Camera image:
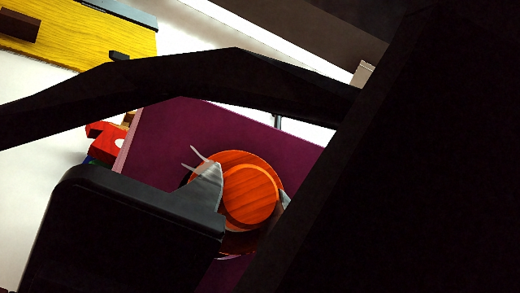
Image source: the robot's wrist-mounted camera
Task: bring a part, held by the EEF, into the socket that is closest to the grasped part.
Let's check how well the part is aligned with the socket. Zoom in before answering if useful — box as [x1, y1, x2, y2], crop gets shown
[110, 103, 300, 293]
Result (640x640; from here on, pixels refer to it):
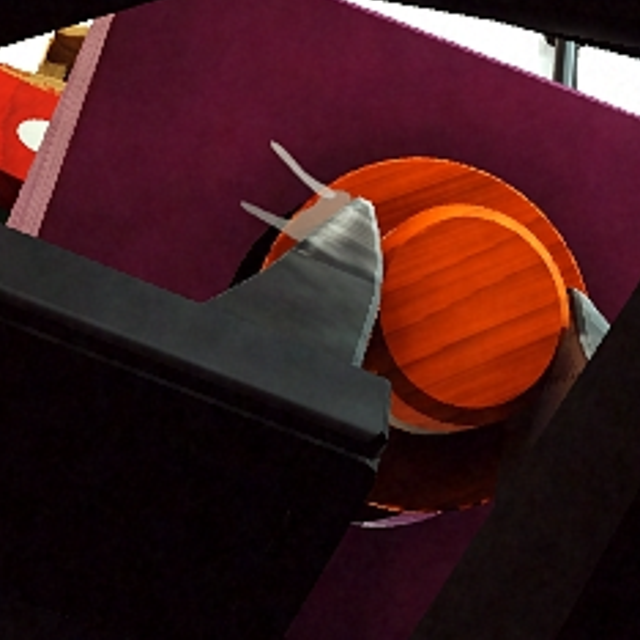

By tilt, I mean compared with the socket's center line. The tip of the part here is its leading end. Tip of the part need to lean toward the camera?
Yes

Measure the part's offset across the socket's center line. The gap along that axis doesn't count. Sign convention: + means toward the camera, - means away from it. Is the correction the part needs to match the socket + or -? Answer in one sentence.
The correction is +.

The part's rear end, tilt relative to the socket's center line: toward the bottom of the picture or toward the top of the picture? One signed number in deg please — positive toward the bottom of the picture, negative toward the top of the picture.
-4

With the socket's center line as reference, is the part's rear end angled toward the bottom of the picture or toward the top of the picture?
up

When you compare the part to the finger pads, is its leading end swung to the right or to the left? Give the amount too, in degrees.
0°

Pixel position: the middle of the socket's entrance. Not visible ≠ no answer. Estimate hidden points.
(383, 352)

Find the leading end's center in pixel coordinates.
(422, 333)

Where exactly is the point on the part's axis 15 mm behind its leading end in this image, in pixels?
(468, 312)

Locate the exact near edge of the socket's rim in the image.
(218, 384)

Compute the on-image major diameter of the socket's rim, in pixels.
341 px

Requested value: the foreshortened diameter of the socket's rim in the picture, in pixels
319 px

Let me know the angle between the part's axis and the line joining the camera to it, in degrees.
19°

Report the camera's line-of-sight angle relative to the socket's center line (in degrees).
19°

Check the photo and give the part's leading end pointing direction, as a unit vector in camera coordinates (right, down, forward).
[-0.34, 0.25, 0.91]

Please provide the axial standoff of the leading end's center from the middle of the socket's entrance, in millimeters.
10.1 mm

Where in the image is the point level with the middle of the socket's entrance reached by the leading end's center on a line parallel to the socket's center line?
(390, 340)

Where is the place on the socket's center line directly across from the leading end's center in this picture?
(415, 346)
